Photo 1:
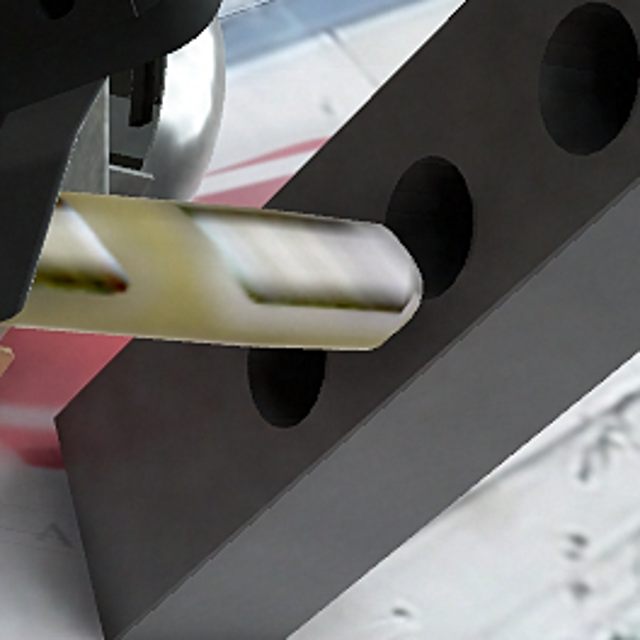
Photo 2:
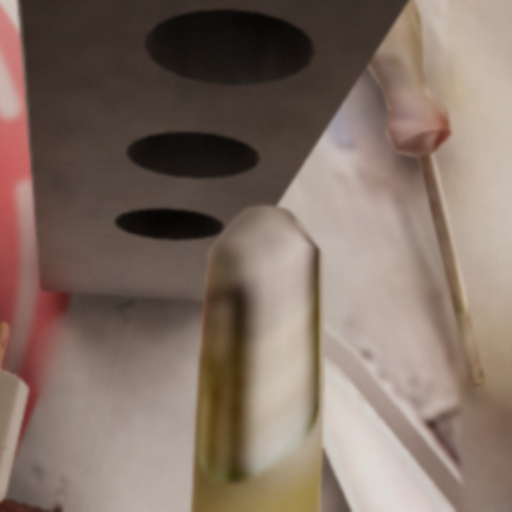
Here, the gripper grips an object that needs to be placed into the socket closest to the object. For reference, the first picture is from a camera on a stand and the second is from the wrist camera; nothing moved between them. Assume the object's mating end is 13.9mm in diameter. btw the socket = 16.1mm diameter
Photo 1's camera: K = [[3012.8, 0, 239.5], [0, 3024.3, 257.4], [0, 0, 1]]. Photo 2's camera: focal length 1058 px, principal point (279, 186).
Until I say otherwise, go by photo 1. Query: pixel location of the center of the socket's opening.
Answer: (427, 228)
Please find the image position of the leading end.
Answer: (406, 289)
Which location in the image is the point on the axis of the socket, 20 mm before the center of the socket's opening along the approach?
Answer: (281, 212)
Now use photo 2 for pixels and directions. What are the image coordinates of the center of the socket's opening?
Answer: (193, 156)
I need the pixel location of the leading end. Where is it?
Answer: (267, 212)
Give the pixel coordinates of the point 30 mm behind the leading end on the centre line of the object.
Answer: (257, 470)
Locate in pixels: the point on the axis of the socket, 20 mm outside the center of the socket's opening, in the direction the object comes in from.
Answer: (184, 318)
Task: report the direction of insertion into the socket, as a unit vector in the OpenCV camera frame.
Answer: [0.02, -0.95, 0.32]
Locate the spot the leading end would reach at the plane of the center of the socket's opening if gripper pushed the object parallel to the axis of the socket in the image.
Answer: (268, 160)
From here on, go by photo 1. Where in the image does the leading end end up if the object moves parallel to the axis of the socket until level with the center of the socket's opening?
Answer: (455, 294)
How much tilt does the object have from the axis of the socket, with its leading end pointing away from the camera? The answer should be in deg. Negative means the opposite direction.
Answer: -1
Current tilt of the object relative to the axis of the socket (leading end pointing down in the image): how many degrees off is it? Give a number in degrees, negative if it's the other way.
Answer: -1
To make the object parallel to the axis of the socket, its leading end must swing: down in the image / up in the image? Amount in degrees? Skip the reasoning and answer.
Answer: down, 1 deg
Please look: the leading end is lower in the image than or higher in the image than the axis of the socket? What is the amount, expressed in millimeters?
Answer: lower, 7 mm
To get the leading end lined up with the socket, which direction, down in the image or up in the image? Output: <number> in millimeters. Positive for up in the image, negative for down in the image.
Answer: 7
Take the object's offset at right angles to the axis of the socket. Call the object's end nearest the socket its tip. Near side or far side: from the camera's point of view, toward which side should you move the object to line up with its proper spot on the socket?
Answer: Far side
